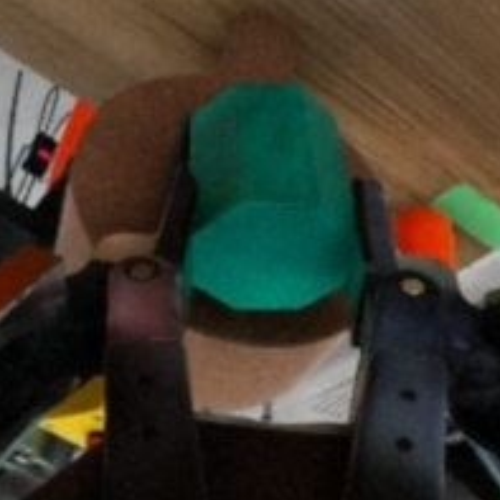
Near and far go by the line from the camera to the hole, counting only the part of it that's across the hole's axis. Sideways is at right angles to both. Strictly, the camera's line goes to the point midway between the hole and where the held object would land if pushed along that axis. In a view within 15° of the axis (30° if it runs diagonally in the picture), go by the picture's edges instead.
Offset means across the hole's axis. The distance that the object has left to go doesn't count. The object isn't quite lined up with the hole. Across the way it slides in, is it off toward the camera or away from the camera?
toward
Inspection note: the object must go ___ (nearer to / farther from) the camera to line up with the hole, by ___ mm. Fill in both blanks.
Farther from, 18 mm
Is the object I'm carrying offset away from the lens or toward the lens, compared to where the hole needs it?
It's offset toward the lens.
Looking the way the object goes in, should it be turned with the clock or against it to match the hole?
With it
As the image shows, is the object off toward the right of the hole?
Yes
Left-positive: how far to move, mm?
11 mm
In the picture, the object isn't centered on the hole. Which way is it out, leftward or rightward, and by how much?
Rightward, 11 mm
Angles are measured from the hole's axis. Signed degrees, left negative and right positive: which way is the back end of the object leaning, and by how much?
-15°
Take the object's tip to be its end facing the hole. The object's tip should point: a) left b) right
a
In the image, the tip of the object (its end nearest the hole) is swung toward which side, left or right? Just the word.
right
